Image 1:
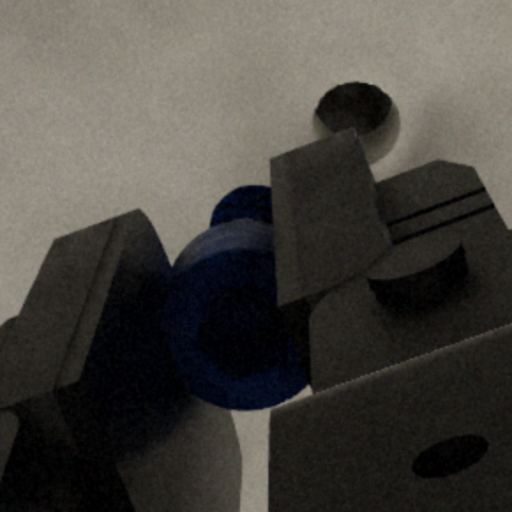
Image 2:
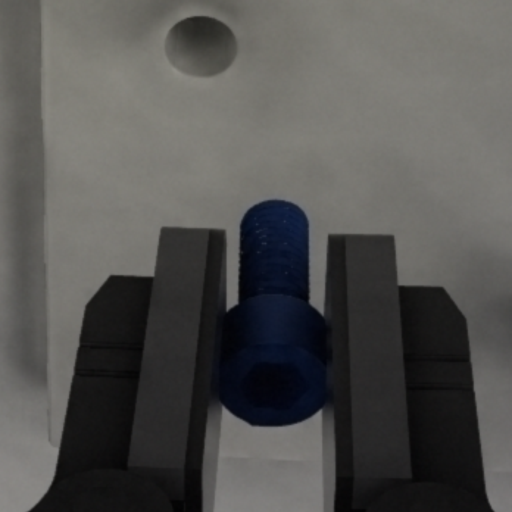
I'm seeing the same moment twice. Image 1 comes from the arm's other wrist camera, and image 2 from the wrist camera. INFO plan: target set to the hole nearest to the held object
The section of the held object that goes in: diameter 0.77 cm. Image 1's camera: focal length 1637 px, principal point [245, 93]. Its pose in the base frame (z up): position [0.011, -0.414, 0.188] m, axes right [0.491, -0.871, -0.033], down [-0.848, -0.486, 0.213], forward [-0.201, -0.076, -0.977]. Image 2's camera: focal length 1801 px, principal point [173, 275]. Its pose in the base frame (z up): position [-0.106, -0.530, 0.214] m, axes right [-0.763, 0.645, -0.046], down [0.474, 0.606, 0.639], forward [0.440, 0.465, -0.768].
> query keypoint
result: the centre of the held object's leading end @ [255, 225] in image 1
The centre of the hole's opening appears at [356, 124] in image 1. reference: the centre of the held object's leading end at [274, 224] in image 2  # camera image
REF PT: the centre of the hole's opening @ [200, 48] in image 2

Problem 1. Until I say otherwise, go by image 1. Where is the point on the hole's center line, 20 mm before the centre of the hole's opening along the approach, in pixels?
[363, 174]

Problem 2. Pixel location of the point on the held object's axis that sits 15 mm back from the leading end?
[249, 280]

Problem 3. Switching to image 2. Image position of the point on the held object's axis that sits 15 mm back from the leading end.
[273, 312]

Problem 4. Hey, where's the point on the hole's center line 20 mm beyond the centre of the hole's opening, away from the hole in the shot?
[194, 139]

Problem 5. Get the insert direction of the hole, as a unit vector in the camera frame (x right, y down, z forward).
[0.05, -0.64, 0.77]

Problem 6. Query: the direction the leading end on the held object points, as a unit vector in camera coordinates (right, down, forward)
[0.05, -0.65, 0.76]

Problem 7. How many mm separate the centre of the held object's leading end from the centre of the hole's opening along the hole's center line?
33 mm

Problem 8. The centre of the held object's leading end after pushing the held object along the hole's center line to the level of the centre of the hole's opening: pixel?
[275, 65]

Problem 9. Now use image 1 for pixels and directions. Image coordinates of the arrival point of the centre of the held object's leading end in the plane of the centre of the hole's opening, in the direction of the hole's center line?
[263, 134]

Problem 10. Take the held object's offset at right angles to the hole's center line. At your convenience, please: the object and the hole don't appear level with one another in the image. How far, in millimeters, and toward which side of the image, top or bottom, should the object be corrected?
Toward the top, 1 mm

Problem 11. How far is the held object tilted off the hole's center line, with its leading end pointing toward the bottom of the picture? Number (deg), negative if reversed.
1

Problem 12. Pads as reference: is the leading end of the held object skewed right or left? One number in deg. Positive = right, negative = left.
1

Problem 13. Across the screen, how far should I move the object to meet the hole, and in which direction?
10 mm to the right

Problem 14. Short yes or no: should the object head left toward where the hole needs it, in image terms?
No

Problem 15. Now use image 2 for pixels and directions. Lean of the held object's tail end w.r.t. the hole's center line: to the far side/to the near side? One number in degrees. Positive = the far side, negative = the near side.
1
